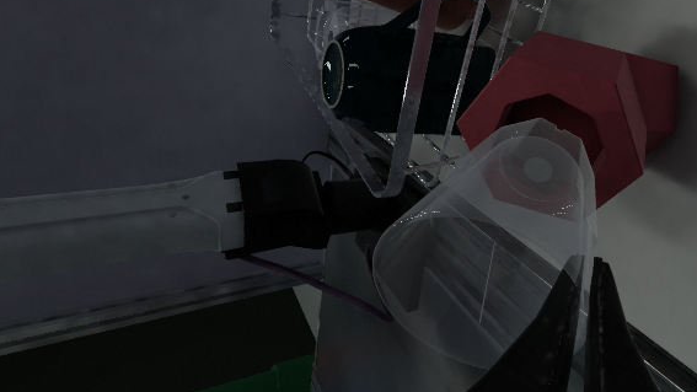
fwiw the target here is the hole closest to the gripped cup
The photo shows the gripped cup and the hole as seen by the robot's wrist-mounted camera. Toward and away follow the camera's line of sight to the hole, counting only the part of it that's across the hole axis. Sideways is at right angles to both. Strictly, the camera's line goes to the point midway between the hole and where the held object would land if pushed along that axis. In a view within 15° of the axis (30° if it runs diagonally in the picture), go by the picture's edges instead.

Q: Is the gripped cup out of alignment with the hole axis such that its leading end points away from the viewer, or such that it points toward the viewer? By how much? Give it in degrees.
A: Away, 1°

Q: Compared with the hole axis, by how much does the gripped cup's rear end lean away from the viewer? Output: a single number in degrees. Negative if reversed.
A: -1

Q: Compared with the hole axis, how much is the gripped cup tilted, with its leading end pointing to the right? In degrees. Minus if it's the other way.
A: -1
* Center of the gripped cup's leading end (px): (539, 166)
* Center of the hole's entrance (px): (547, 148)
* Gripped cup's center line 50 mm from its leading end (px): (503, 247)
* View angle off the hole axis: 34°
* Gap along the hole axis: 15.0 mm
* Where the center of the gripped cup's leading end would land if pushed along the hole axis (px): (548, 149)
